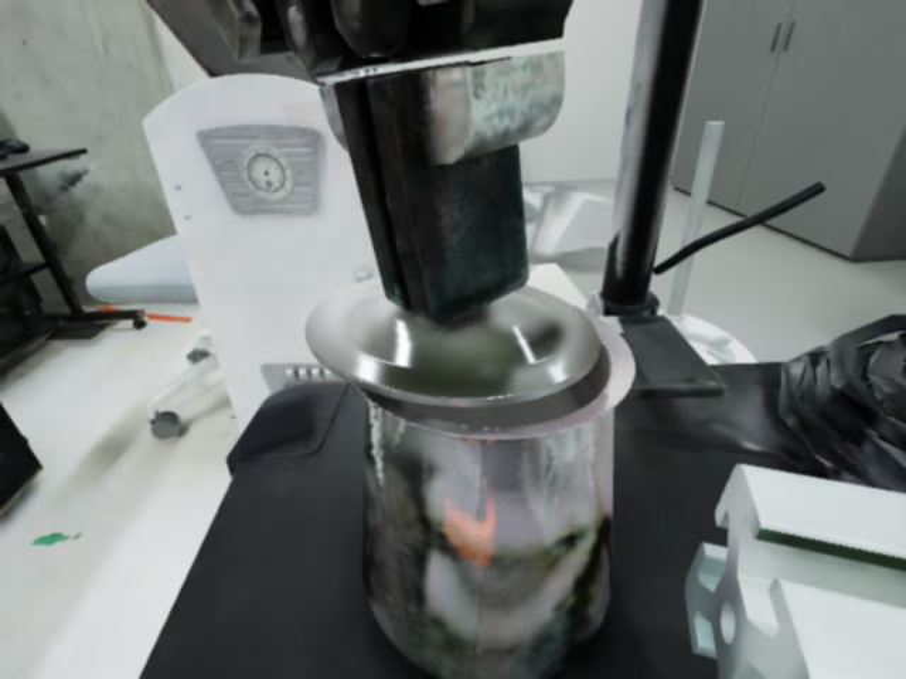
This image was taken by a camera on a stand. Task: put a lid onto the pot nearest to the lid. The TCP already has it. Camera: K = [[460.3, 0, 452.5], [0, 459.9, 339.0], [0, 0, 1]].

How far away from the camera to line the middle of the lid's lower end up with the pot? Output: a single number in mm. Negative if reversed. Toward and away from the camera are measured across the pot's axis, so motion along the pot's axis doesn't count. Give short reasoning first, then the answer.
Bottom at [452, 325], pot at [488, 342]
Gap along the axis ≈ 3.6 mm
Pushed straight on, it lands at [453, 341]
Its miss has a component of 1.7 px away from the camera
Scale that way ≈ 2.55 px/mm
Offset = 1.7 / 2.55 = 0.7 mm
Answer: -0.7
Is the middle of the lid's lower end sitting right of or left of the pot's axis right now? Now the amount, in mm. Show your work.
Bottom at [452, 325], pot at [488, 342]
Gap along the axis ≈ 3.6 mm
Pushed straight on, it lands at [453, 341]
Its miss has a component of 35.3 px left
Scale that way ≈ 5.04 px/mm
Offset = 35.3 / 5.04 = 7.0 mm
Answer: 7.0 mm left
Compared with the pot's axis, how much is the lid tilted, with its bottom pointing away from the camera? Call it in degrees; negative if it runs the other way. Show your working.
Bottom at [452, 325]
10 mm back along its center line: [455, 277]
If it were straight, that would be at [451, 278]
The difference has a component of 1.2 px away from the camera
At about 2.08 px/mm, that's 1.2 / 2.08 = 0.6 mm
Its top leans asin(0.6 / 10) = 3° that way, so its bottom points towards the camera
Answer: -3
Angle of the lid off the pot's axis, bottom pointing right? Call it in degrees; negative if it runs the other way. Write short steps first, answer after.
Bottom at [452, 325]
10 mm back along its center line: [455, 277]
If it were straight, that would be at [451, 278]
The difference has a component of 3.9 px right
At about 5.4 px/mm, that's 3.9 / 5.4 = 0.7 mm
Its top leans asin(0.7 / 10) = 4° that way, so its bottom points left
Answer: -4
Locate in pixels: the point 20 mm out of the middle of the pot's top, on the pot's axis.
[490, 244]
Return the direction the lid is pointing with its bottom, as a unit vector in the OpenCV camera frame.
[-0.05, 0.89, 0.45]
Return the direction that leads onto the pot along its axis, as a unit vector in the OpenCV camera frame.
[0.02, 0.87, 0.50]
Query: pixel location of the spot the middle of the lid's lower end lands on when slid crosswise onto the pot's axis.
[488, 327]
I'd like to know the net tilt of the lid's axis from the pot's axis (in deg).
5
